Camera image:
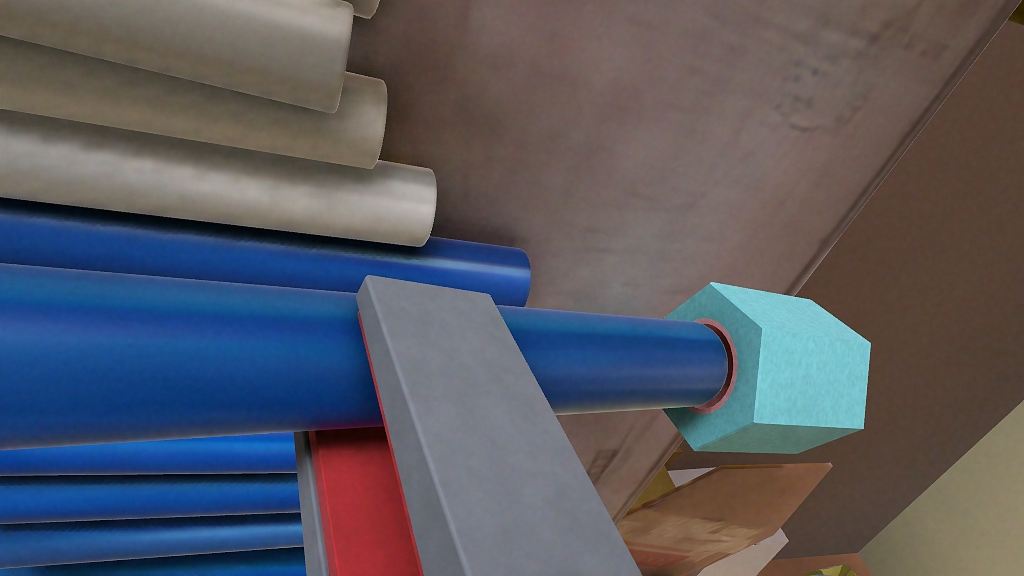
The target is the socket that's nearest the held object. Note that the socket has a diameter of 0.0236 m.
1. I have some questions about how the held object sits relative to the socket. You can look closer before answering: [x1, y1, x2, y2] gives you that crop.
[510, 150, 880, 520]
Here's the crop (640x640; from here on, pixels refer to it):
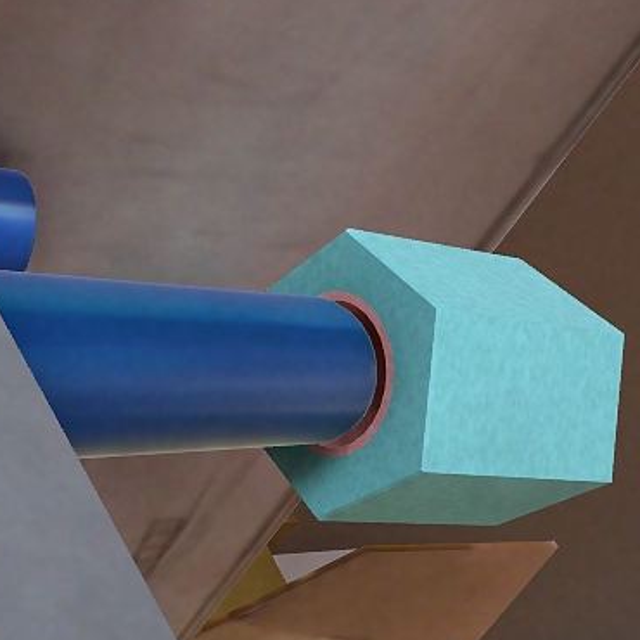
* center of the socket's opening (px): (331, 373)
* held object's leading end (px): (313, 369)
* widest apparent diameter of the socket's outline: 147 px
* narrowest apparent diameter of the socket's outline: 103 px
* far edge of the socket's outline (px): (282, 368)
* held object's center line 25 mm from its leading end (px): (211, 368)
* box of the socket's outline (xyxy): [282, 300, 386, 447]
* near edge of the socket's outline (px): (386, 378)
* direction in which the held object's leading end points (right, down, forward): [0.78, 0.08, 0.63]
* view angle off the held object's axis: 34°
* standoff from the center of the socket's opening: 5.1 mm
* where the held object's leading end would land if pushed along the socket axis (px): (338, 371)
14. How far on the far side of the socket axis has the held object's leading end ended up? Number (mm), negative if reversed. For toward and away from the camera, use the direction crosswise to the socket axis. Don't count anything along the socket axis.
-1.7
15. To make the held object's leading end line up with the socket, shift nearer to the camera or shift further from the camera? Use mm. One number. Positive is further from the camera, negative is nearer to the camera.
+1.7
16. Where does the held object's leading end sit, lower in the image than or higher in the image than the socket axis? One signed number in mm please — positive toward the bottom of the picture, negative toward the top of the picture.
-0.3
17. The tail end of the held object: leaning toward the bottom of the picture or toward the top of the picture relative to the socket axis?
down
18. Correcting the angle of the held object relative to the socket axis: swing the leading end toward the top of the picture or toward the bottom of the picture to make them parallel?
down
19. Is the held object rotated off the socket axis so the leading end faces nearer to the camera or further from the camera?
further
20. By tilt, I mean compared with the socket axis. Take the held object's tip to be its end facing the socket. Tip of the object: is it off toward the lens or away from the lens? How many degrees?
Away from the lens, 14°
